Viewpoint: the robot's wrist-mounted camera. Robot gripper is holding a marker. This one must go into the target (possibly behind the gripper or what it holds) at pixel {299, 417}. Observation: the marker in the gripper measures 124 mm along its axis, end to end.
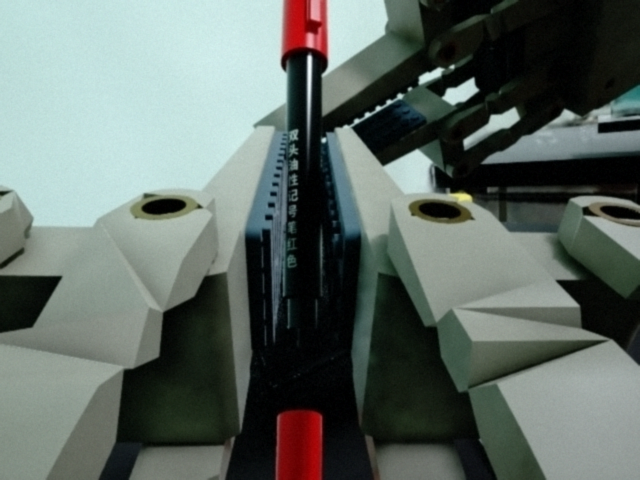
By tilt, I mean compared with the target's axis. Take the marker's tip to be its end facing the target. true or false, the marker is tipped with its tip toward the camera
false

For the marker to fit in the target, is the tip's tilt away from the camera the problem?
Yes

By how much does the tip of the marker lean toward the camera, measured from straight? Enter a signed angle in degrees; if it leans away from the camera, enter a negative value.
-24°

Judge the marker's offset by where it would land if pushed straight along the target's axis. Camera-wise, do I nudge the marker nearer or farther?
farther

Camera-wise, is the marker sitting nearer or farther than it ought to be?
nearer
